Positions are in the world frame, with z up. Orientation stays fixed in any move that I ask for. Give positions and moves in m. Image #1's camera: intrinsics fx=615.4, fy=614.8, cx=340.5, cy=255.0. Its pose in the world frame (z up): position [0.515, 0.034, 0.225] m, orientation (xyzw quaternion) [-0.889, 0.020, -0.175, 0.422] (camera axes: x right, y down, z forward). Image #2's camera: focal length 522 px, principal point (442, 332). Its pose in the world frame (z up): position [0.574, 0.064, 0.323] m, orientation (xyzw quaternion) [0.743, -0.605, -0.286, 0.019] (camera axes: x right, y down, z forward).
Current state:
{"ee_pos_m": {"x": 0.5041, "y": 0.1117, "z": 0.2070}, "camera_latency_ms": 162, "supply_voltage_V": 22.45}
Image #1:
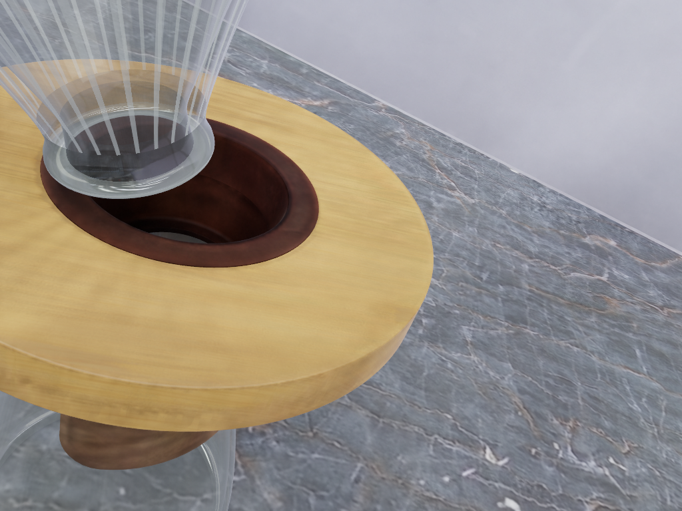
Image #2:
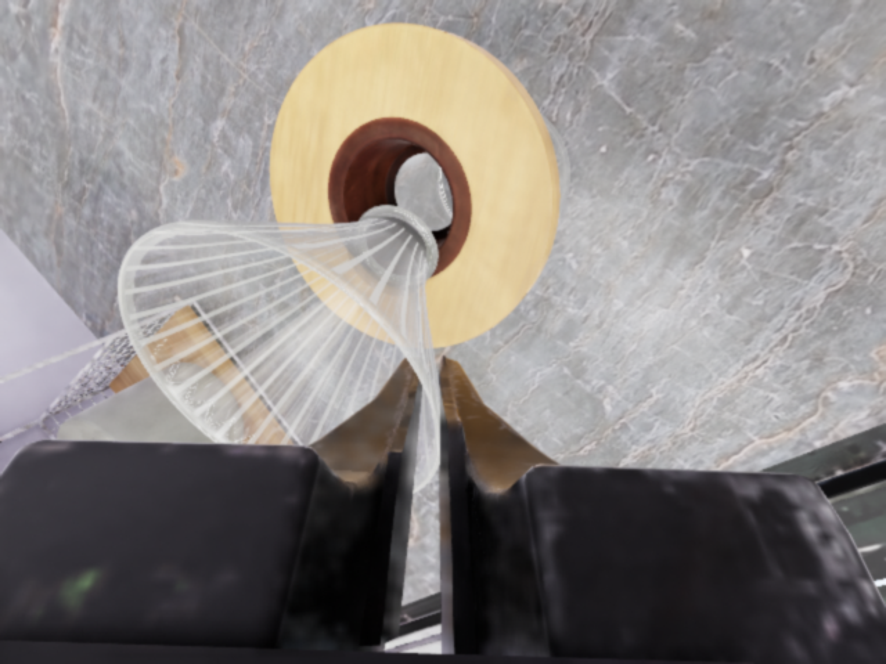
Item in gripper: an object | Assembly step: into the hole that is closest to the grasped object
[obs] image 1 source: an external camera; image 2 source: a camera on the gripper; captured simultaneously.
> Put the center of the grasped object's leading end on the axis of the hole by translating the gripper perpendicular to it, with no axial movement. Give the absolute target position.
{"x": 0.5170, "y": 0.1180, "z": 0.2070}
